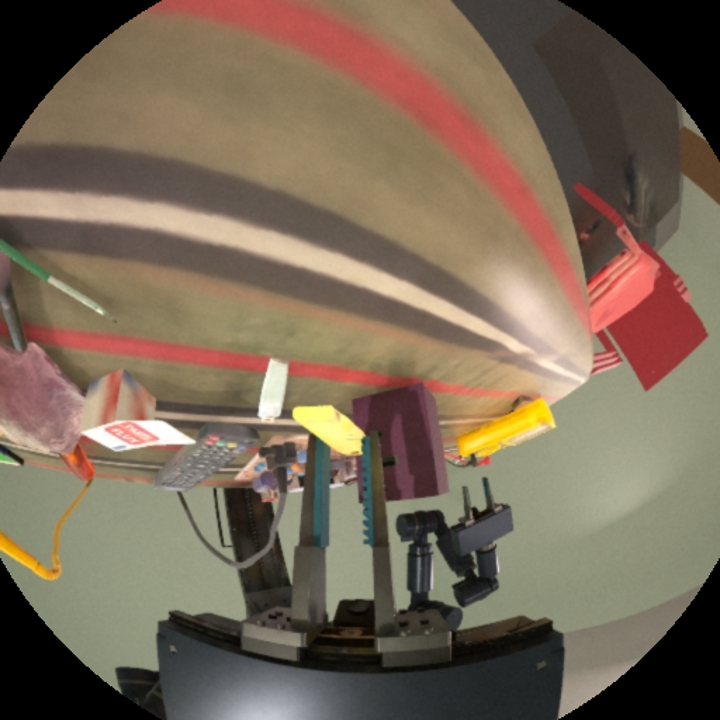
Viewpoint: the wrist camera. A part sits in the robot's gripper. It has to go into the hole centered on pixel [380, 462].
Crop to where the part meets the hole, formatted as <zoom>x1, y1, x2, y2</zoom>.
<zoom>220, 340, 420, 540</zoom>
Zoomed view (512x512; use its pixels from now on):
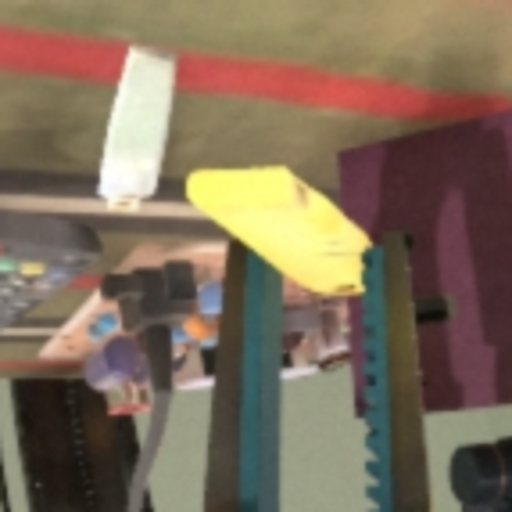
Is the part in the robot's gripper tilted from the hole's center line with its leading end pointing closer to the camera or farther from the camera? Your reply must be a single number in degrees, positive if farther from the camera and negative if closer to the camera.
17
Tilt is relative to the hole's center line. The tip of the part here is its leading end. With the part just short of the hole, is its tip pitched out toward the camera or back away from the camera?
Back away from the camera
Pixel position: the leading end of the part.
(354, 285)
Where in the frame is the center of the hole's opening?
(409, 312)
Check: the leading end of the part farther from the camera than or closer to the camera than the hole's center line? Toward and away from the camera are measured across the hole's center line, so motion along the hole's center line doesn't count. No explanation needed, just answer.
farther
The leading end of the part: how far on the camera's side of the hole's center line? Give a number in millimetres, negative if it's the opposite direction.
-7.0
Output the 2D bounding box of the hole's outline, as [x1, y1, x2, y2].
[372, 295, 449, 328]
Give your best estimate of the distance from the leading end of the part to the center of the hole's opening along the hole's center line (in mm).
19.9
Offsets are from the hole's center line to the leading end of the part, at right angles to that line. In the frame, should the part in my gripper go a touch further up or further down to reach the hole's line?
down
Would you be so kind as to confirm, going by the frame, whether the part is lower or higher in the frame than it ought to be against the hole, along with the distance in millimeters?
Higher, 3.8 mm
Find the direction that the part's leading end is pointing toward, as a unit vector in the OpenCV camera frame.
[0.15, 0.44, 0.88]
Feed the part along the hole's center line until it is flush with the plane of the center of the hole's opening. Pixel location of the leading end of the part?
(388, 293)
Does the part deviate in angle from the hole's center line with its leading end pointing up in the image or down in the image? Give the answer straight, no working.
down
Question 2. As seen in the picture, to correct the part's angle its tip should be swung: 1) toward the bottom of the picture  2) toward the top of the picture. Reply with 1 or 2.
2
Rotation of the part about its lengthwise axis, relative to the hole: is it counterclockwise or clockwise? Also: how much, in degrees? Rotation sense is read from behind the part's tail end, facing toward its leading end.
1° clockwise
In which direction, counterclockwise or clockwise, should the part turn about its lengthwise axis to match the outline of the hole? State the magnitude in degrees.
1° counterclockwise
